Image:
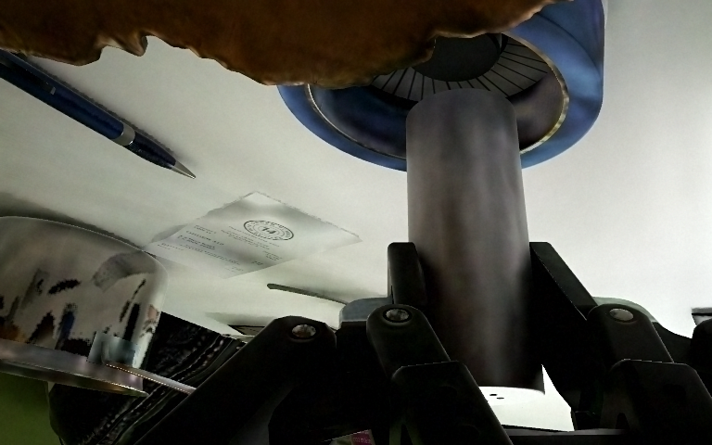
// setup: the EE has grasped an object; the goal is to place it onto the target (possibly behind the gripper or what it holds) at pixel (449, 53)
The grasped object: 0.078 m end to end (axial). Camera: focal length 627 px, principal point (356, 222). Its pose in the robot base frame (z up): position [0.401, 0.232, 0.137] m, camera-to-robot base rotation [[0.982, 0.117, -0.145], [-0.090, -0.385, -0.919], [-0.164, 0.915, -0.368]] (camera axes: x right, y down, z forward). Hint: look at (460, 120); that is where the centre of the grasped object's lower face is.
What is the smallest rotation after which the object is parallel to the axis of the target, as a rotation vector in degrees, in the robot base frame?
[1, -9, 0]
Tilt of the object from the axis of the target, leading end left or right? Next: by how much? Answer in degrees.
left, 9°
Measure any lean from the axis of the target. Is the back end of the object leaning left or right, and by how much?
Right, 9°
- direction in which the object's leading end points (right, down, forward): [0.01, -0.91, 0.41]
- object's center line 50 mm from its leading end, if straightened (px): (440, 284)
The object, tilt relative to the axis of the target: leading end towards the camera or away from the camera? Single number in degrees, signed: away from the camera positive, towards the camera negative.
1
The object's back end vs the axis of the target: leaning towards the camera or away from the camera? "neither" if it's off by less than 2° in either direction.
neither
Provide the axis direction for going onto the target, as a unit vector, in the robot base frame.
[0.00, 0.00, -1.00]
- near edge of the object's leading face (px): (464, 88)
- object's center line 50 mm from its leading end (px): (470, 285)
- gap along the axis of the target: 20.0 mm
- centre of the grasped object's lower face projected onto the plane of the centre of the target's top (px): (466, 64)
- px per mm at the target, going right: 3.4
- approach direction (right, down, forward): [0.16, -0.92, 0.37]
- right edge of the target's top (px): (500, 58)
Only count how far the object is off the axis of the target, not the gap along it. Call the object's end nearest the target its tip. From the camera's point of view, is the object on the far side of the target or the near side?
The far side
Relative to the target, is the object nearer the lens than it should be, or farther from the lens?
Farther
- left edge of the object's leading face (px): (405, 122)
